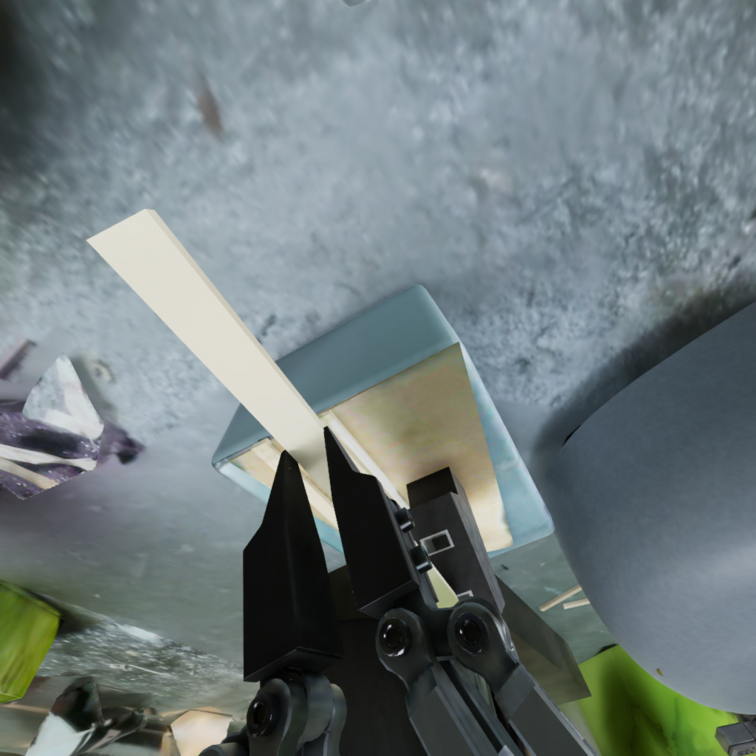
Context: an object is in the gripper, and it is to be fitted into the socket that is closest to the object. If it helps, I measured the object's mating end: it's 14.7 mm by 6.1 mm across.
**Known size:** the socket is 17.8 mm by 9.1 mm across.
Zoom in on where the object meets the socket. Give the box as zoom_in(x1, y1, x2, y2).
zoom_in(380, 550, 480, 650)
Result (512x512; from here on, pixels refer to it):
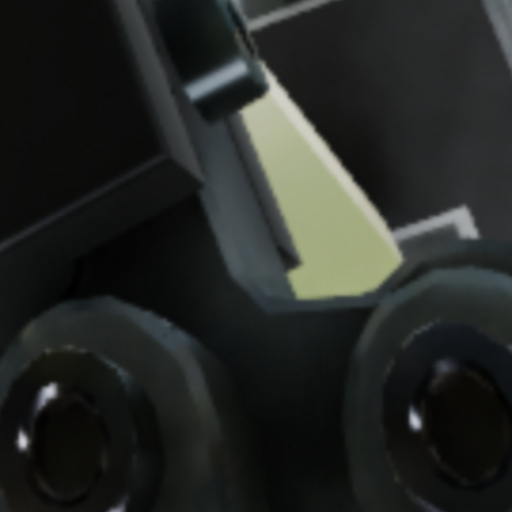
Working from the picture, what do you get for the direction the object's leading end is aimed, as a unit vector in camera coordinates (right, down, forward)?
[0.42, 0.74, 0.53]
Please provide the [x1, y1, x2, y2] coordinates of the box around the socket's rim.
[327, 220, 490, 350]
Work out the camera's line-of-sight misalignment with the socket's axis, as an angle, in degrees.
16
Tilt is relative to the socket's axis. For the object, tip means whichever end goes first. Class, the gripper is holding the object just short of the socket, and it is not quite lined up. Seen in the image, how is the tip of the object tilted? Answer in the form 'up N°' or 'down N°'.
down 26°
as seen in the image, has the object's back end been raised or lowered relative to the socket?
it's been raised.
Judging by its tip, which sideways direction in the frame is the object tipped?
Right
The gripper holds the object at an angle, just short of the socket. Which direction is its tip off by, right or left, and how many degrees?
Right, 3 degrees
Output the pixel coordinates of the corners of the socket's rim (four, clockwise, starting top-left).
(327, 264), (457, 220), (490, 307), (357, 350)
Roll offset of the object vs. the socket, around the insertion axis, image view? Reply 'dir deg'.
ccw 10
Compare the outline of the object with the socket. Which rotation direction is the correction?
Clockwise
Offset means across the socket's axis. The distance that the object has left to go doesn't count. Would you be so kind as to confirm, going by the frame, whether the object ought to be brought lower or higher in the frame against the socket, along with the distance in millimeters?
Lower, 1.5 mm
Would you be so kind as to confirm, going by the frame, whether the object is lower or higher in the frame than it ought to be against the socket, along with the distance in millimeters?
Higher, 1.5 mm
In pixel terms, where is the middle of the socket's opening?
(407, 285)
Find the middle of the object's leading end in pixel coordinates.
(345, 274)
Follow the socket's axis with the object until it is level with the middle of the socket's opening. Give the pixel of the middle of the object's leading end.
(354, 266)
